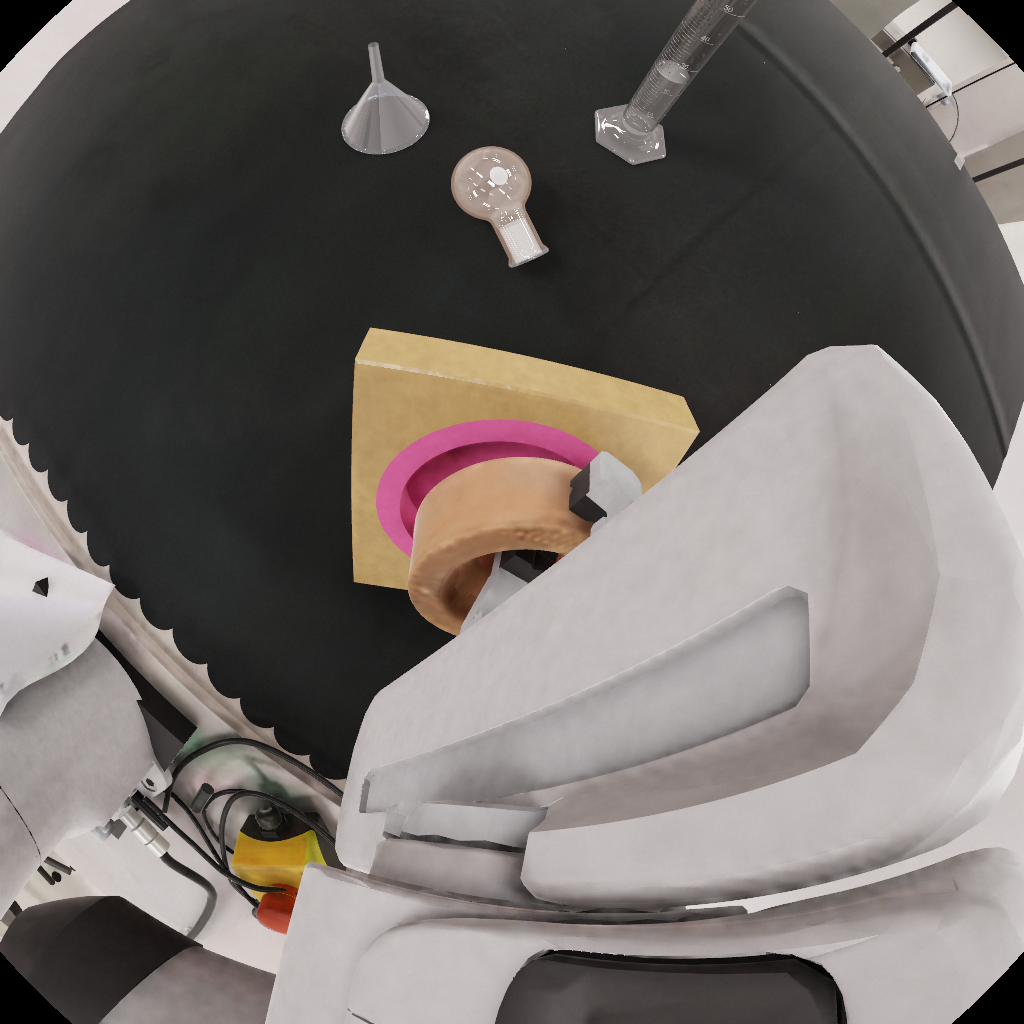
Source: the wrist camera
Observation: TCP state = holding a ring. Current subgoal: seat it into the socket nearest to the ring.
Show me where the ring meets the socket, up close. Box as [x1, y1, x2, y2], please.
[250, 260, 750, 760]
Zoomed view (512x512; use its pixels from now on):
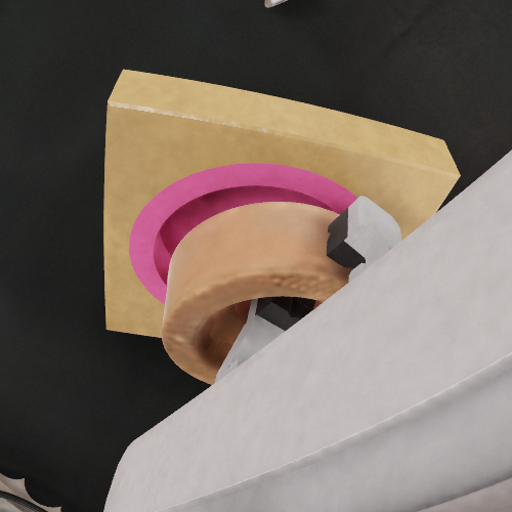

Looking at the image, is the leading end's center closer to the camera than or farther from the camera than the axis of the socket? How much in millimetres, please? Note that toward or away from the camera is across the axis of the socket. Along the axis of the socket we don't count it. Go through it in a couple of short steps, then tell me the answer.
Leading end at (275, 278), socket at (255, 263)
Gap along the axis ≈ 16.7 mm
Pushed straight in, it lands at (274, 245)
Its miss has a component of 17.3 px closer to the camera
Scale that way ≈ 1.6 px/mm
Offset = 17.3 / 1.6 = 10.8 mm
Final answer: Closer, 10.8 mm

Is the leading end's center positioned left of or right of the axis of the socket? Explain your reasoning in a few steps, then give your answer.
Leading end at (275, 278), socket at (255, 263)
Gap along the axis ≈ 16.7 mm
Pushed straight in, it lands at (274, 245)
Its miss has a component of 19.1 px right
Scale that way ≈ 2.45 px/mm
Offset = 19.1 / 2.45 = 7.8 mm
Final answer: Right

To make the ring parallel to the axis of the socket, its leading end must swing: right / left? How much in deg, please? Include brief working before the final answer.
Leading end at (275, 278)
10 mm back along its center line: (276, 299)
If it were straight, that would be at (275, 300)
The difference has a component of 0.1 px right
At about 2.74 px/mm, that's 0.1 / 2.74 = 0.0 mm
Its rear end leans asin(0.0 / 10) = 0° that way
Final answer: 0°

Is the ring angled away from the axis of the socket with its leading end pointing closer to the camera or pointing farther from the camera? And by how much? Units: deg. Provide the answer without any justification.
Farther, 1°

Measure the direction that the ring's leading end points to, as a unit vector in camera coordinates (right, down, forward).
[-0.02, -0.75, 0.66]
